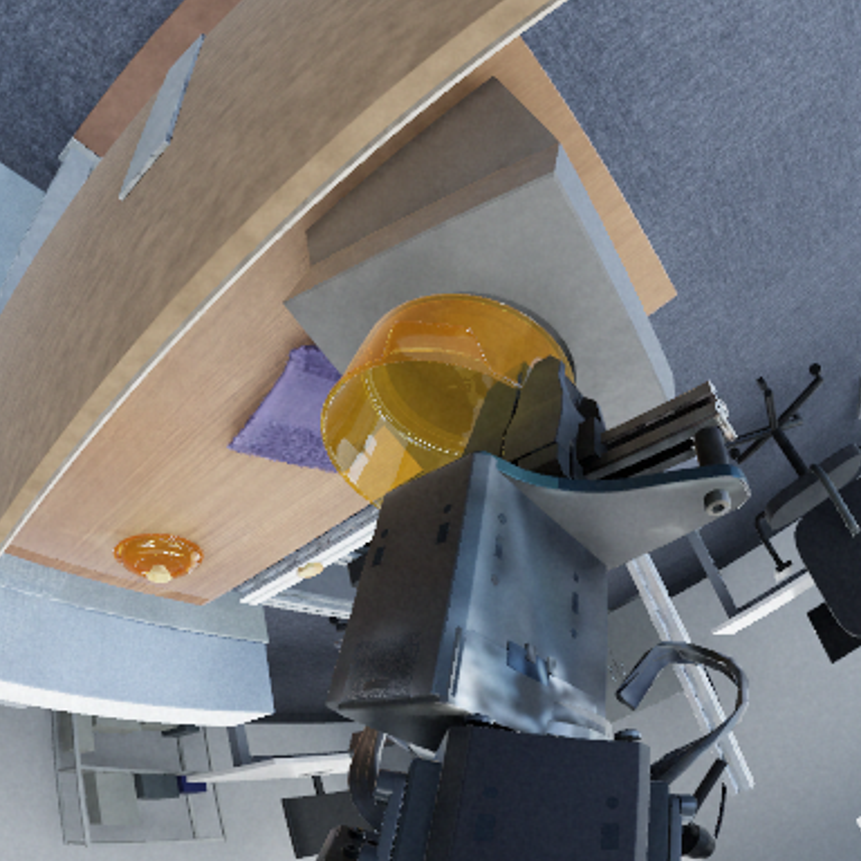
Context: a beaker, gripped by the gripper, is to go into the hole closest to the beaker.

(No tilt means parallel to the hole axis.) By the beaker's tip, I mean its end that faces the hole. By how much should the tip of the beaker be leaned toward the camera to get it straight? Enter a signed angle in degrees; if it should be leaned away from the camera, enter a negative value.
2°
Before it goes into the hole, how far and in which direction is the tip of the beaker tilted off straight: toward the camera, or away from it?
2° away from the camera
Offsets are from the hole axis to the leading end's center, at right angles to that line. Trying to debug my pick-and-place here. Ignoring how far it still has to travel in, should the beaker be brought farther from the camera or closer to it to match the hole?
Farther
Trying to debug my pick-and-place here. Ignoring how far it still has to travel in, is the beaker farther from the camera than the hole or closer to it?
Closer
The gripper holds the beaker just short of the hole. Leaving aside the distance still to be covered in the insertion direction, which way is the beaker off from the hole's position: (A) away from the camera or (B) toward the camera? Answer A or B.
B
